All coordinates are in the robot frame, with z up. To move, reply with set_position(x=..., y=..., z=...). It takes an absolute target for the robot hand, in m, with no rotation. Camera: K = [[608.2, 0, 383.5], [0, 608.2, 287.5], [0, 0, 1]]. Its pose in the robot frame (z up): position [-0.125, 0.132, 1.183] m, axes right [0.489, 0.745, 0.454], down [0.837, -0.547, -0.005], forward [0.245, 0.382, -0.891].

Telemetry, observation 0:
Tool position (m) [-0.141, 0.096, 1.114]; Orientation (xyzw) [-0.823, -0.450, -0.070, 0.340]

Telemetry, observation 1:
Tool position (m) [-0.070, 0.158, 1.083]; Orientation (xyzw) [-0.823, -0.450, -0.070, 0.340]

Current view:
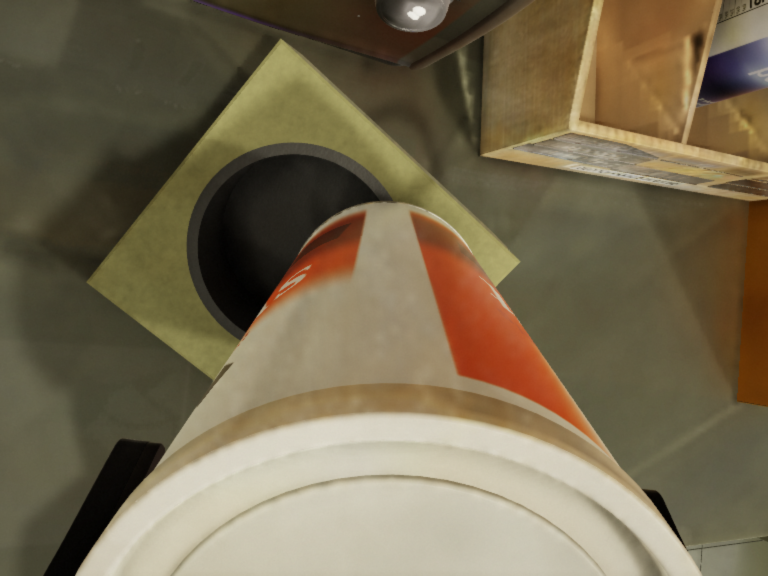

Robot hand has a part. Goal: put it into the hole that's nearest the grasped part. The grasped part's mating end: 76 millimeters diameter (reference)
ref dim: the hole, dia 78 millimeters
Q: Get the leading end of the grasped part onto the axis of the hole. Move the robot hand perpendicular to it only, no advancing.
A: set_position(x=-0.101, y=0.139, z=1.072)
